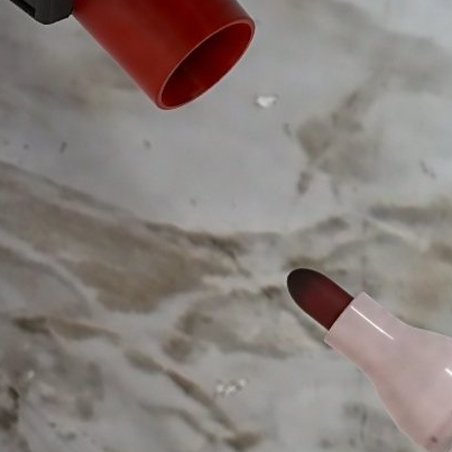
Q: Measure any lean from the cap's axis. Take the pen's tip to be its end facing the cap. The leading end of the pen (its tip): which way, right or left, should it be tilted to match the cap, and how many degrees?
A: Right, 11°
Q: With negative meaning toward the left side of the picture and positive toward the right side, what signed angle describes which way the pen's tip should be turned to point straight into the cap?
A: +11°
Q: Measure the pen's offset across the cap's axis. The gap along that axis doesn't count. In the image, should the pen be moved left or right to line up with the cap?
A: Right
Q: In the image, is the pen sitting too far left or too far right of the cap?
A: Left
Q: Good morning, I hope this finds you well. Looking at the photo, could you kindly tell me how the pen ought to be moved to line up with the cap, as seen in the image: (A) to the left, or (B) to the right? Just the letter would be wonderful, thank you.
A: B
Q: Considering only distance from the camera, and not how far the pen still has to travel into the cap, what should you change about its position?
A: Move it farther from the camera
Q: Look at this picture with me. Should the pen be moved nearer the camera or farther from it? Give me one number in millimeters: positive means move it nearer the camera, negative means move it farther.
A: -4.7 mm
